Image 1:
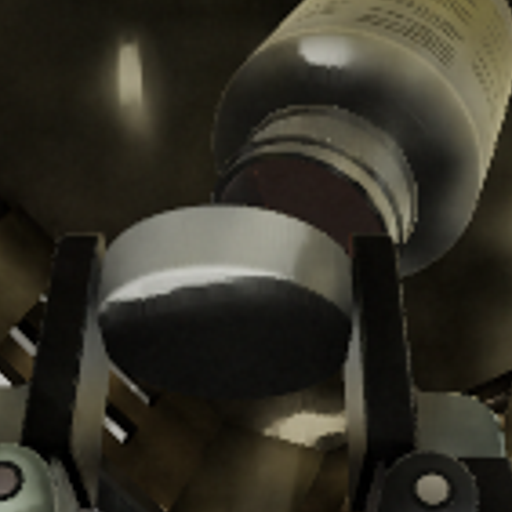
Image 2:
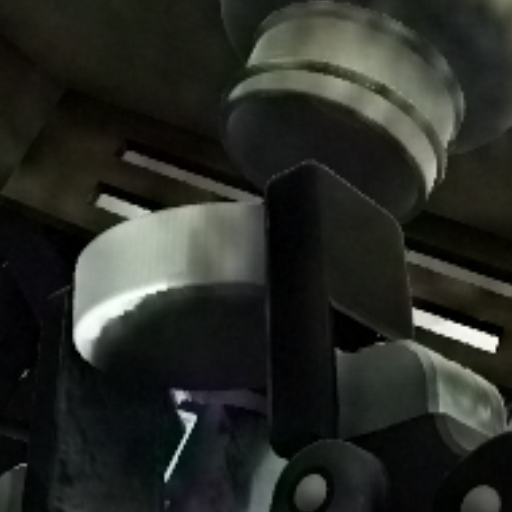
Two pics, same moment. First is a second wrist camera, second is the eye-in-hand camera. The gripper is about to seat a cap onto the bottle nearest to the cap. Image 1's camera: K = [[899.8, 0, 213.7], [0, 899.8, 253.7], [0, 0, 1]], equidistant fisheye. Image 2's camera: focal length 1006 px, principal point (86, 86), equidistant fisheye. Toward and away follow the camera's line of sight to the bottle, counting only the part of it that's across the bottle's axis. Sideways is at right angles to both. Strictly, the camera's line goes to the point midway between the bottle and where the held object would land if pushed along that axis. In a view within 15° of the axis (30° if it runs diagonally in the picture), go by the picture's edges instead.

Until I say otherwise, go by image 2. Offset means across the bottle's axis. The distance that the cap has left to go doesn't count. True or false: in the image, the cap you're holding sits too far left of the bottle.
True

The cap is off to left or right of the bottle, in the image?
Left

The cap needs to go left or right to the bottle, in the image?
Right

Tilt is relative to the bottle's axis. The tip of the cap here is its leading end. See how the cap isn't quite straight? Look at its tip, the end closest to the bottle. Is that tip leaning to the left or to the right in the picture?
Left

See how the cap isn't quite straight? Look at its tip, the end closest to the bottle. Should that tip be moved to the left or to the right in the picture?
Right

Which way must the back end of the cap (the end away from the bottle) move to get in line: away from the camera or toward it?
Away from the camera

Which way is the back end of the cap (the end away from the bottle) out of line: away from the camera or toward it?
Toward it

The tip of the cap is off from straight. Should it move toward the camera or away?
toward
